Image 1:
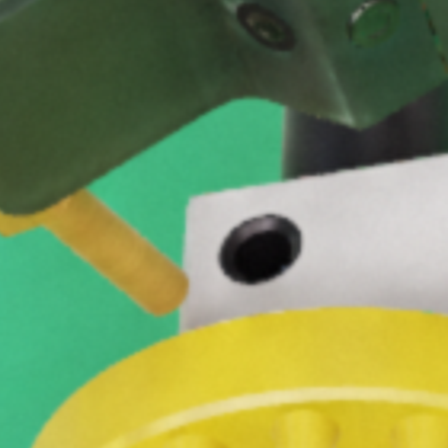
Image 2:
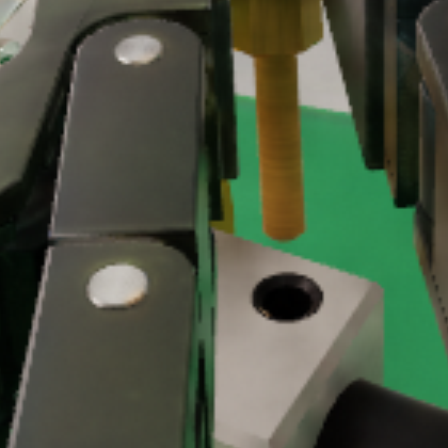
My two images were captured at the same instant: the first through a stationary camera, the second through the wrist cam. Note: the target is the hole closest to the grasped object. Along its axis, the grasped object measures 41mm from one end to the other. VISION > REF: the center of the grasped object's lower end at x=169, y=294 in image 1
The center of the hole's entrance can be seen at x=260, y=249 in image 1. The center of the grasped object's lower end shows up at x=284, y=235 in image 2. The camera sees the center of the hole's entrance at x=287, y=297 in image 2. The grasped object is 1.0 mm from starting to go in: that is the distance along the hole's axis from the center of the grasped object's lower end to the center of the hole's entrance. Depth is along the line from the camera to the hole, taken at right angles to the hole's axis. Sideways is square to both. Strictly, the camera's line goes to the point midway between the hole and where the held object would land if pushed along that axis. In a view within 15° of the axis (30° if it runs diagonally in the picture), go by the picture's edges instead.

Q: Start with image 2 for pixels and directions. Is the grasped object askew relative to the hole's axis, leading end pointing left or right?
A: right
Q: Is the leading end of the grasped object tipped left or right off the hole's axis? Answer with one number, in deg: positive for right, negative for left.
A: 2
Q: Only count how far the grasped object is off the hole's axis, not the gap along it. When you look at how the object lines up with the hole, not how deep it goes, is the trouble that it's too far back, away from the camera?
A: Yes
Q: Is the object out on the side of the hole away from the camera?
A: Yes
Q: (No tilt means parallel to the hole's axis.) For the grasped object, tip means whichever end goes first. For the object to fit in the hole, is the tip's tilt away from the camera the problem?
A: No
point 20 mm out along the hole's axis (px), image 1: x=192, y=111
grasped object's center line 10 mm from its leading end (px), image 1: x=111, y=246
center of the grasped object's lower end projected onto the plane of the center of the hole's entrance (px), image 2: x=284, y=242
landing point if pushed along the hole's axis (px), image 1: x=173, y=301
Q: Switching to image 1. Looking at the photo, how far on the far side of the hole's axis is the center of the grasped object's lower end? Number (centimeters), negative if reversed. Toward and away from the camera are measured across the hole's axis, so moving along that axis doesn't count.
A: -0.08
